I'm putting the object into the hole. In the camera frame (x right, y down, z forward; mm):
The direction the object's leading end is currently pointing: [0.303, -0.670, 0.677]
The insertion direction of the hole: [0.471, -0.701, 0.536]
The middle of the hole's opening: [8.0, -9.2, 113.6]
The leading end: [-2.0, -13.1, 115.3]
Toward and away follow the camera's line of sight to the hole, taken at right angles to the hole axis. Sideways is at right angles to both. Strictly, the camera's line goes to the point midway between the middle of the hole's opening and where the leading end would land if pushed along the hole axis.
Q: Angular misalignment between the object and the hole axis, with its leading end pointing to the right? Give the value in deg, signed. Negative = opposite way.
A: -7
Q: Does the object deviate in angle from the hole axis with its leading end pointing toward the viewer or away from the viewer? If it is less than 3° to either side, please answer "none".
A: Away
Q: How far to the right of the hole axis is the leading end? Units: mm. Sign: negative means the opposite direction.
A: -10
